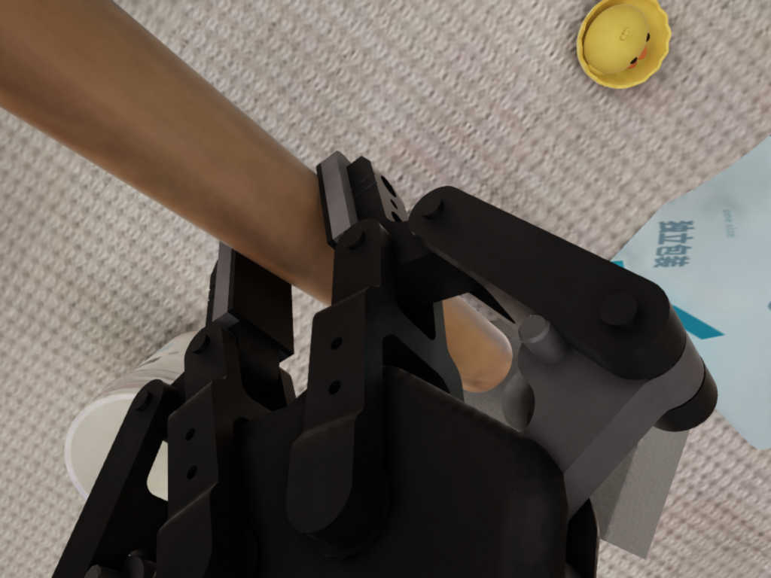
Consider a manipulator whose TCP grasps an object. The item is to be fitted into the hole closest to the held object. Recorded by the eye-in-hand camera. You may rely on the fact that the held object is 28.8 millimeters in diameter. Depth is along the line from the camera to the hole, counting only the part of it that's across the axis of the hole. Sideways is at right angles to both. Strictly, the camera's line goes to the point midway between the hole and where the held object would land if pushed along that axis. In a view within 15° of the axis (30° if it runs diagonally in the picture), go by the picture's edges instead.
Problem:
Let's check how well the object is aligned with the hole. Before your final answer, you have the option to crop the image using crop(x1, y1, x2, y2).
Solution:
crop(390, 250, 590, 450)
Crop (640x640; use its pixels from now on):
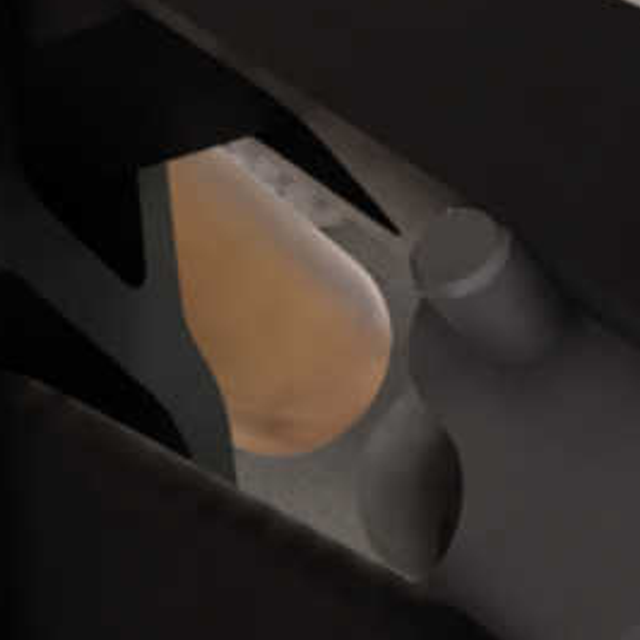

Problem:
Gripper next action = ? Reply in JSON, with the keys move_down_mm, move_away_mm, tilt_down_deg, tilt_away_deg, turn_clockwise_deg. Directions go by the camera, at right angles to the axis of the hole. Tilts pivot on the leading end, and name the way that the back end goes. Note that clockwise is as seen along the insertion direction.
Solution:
{"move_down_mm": 0.8, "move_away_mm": -11.1, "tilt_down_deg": 0, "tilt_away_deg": 10, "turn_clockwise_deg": 0}
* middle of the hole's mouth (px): (457, 474)
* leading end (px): (290, 351)
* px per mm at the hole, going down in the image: 7.3
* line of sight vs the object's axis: 29°
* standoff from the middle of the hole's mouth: 30.3 mm
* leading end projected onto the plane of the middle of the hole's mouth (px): (405, 431)
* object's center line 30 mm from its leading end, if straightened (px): (159, 259)
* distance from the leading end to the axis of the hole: 11.1 mm
